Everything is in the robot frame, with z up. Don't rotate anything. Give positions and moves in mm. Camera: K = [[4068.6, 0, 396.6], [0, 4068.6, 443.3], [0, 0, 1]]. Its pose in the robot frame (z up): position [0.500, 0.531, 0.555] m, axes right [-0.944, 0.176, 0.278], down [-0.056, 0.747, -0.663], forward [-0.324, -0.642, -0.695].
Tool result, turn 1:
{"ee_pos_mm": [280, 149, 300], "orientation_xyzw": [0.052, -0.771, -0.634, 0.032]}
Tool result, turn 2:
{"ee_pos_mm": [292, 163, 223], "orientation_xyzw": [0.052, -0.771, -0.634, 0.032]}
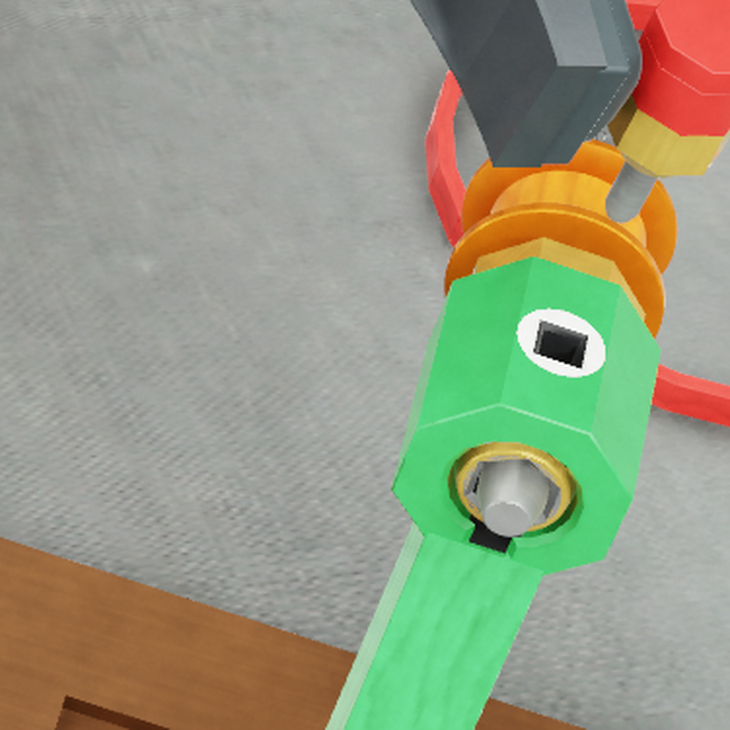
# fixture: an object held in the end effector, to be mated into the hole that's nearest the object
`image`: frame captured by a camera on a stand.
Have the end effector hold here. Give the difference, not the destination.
[0, 0, 0]
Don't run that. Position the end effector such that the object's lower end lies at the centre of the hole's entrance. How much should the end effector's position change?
[0, 1, -25]
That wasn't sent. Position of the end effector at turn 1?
[280, 149, 300]
